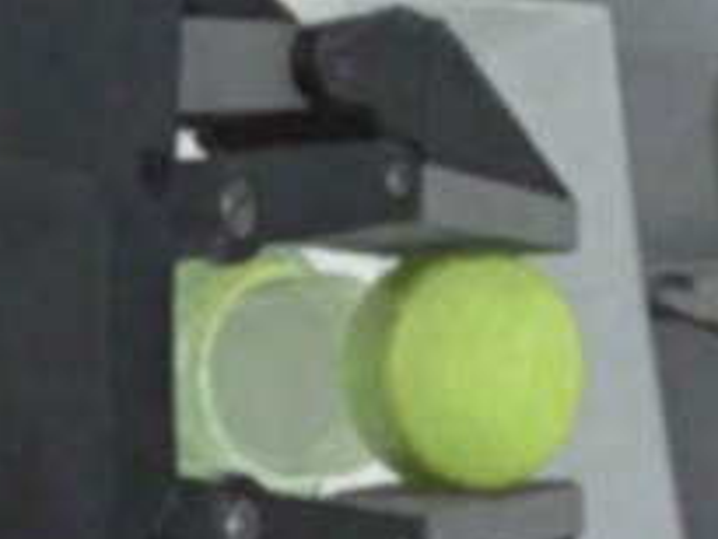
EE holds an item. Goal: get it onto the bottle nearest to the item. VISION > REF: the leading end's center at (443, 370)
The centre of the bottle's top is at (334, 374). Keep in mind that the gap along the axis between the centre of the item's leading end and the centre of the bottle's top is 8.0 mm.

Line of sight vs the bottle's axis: 34°
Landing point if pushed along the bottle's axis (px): (407, 372)
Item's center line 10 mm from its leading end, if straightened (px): (492, 367)
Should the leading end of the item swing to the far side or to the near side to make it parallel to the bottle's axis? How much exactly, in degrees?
Near side, 9°
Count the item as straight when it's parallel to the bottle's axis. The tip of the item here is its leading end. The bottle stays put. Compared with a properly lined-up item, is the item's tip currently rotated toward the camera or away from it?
The tip is rotated 9° away from the camera.
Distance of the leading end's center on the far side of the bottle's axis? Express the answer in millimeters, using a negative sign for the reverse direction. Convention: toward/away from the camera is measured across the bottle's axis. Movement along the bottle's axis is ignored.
11.9
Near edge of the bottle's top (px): (249, 379)
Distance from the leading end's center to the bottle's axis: 11.9 mm
